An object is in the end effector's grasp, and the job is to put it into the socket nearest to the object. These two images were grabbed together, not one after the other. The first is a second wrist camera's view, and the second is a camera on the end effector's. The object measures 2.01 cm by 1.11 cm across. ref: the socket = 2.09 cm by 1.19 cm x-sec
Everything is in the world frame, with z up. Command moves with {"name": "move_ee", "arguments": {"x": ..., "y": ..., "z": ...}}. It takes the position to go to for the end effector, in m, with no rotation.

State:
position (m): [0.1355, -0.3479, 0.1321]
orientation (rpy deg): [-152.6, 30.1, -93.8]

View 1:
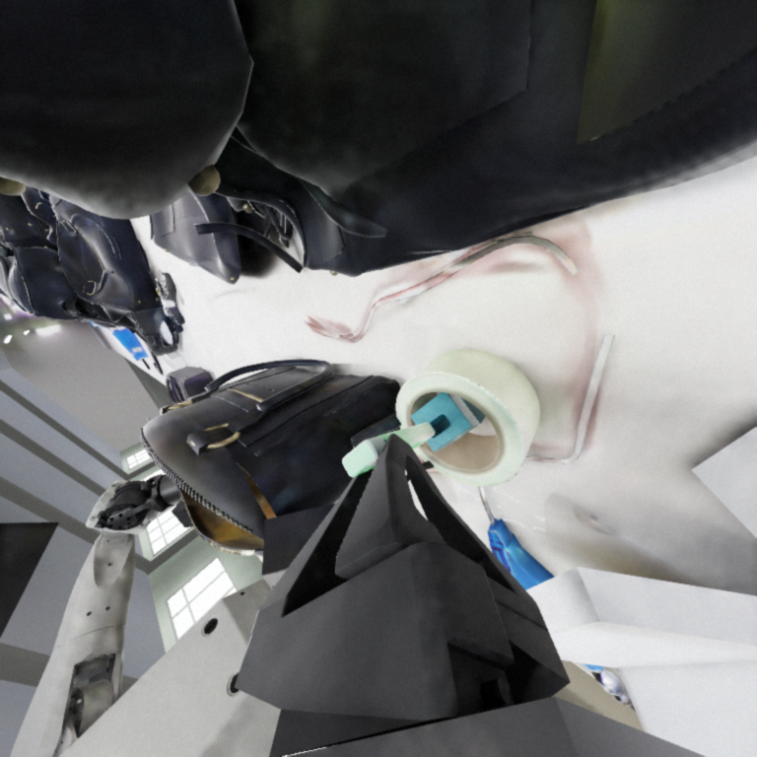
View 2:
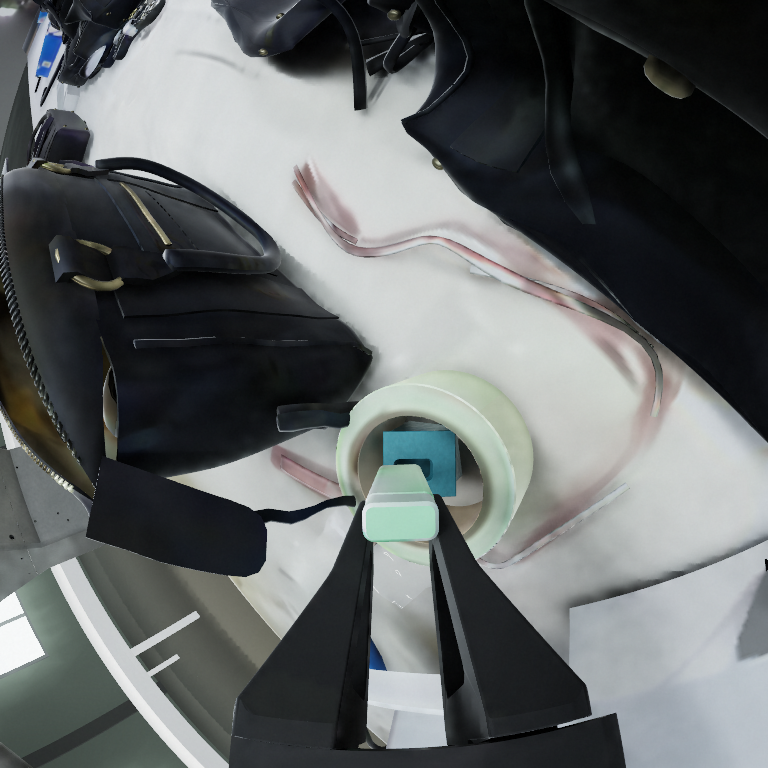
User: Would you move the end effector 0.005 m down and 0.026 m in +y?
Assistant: {"name": "move_ee", "arguments": {"x": 0.1355, "y": -0.3219, "z": 0.1271}}
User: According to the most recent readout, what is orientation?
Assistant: [-152.6, 30.1, -93.8]
